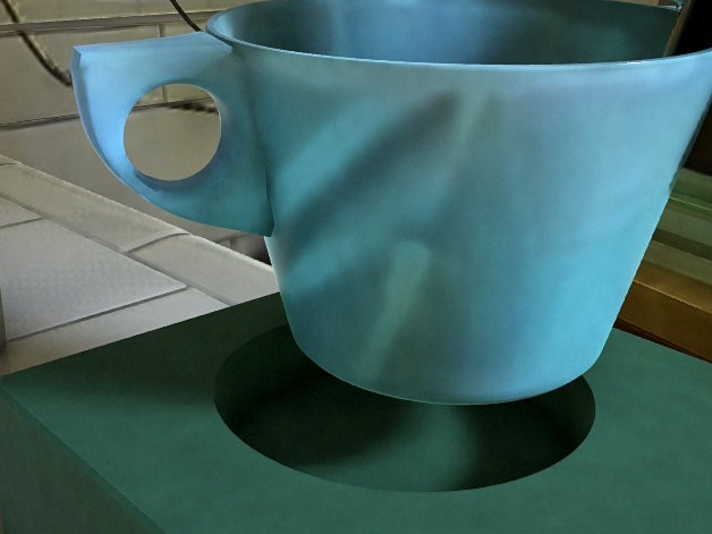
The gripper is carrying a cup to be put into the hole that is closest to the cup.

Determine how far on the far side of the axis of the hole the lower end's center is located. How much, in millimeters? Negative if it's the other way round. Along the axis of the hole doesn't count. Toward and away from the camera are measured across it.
+14
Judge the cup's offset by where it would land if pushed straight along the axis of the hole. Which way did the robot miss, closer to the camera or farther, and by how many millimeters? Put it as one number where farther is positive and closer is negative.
+14 mm
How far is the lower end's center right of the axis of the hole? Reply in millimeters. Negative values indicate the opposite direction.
+8
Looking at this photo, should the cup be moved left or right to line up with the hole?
It should be moved left.
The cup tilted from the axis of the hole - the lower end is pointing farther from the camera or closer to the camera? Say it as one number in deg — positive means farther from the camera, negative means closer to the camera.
+2.3
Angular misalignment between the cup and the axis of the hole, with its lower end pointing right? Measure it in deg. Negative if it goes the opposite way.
+0.5
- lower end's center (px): (444, 329)
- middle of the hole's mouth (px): (402, 383)
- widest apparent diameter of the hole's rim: 382 px
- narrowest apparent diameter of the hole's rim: 181 px
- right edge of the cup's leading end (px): (599, 337)
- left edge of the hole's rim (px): (218, 371)
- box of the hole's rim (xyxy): [214, 309, 595, 491]
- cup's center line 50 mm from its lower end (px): (456, 101)
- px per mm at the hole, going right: 4.8
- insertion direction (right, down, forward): [-0.02, 0.93, 0.35]
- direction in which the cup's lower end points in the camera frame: [-0.01, 0.92, 0.39]
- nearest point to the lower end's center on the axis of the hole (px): (403, 353)
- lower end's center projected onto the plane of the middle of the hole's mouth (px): (442, 357)
